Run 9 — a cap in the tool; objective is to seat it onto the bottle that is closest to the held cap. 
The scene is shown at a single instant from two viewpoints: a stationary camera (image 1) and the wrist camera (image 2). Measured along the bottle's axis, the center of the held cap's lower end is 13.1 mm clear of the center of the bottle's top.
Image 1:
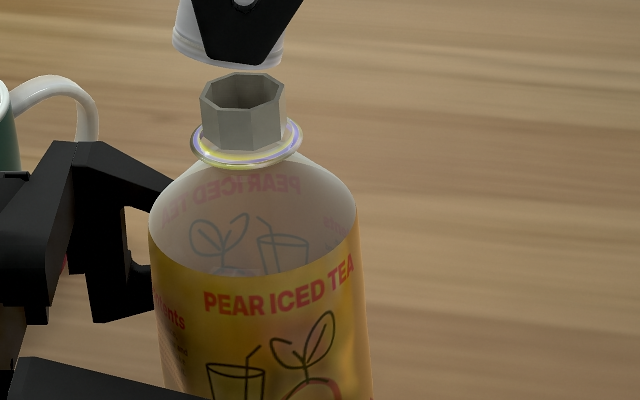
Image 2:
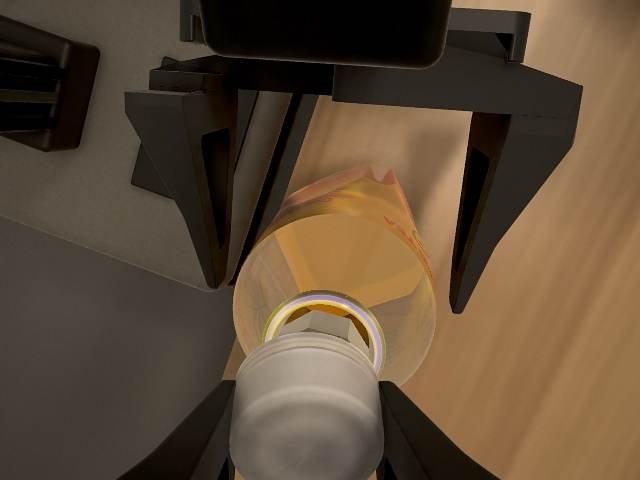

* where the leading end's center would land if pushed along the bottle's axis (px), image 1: (230, 92)
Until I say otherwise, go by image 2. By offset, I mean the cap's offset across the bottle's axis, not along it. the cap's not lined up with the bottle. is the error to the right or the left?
to the left
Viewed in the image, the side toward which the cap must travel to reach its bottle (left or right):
Right
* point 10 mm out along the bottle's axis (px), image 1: (239, 58)
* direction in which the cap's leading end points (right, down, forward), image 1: [-0.19, 0.89, 0.41]
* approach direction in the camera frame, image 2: [0.11, -0.21, 0.97]
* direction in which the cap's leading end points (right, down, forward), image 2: [-0.02, -0.45, 0.89]
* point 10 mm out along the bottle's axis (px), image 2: (310, 398)
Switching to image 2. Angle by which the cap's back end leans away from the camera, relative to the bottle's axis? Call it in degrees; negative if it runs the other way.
12
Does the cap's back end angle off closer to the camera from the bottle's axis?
no
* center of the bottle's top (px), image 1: (242, 91)
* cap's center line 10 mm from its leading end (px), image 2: (307, 427)
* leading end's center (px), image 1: (226, 50)
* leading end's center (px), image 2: (306, 391)
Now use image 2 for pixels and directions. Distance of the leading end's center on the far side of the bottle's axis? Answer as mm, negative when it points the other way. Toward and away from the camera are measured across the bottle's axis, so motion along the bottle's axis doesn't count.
-3.0
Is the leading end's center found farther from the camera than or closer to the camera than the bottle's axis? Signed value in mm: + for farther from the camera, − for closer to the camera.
-3.0
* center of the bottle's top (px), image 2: (316, 376)
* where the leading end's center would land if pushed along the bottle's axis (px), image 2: (314, 363)
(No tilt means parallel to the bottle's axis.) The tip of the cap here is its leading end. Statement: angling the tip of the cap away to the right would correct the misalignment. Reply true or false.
true
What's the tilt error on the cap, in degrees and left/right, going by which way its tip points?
11° left
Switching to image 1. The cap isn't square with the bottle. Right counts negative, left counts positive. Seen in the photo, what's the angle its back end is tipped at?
-14°
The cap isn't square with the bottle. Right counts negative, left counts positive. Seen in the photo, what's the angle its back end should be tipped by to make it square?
14°
